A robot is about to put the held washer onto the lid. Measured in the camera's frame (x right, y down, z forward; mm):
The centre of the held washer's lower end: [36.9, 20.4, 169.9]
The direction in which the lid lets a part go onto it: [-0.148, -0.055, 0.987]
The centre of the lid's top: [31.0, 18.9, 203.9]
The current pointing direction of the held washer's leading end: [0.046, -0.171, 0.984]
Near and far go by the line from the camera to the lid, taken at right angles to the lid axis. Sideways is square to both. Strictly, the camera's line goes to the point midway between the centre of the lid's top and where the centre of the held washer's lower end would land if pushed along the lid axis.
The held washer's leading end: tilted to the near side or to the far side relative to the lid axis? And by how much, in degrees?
far side, 7 degrees

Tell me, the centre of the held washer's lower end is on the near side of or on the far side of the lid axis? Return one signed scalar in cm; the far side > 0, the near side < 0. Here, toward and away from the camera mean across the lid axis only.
+0.1

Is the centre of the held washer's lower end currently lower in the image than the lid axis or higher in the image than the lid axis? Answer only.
higher

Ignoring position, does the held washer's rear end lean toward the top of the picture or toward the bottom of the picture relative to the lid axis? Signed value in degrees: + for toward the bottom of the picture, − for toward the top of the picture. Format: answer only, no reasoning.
+11
